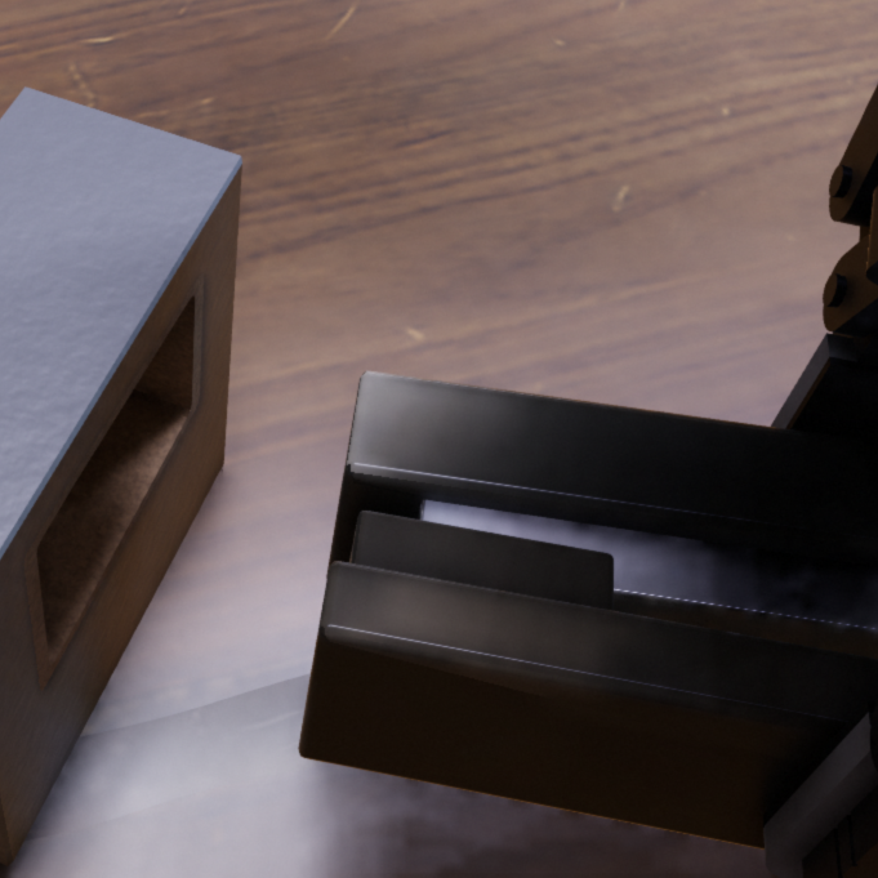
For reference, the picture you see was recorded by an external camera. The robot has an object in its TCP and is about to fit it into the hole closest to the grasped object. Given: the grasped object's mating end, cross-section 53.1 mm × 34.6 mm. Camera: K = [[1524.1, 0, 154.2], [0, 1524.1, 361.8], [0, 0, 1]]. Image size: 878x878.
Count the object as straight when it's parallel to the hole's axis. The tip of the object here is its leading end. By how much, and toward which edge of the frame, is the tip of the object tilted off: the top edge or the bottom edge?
11° toward the bottom edge

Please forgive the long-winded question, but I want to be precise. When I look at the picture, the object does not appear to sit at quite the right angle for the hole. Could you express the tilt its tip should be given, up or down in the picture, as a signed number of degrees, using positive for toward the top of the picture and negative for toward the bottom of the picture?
+11°

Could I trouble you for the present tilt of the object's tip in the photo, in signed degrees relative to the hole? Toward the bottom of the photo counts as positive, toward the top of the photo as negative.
+11°

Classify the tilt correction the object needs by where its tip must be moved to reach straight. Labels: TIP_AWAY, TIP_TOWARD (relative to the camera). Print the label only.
TIP_AWAY

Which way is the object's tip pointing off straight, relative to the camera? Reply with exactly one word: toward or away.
toward
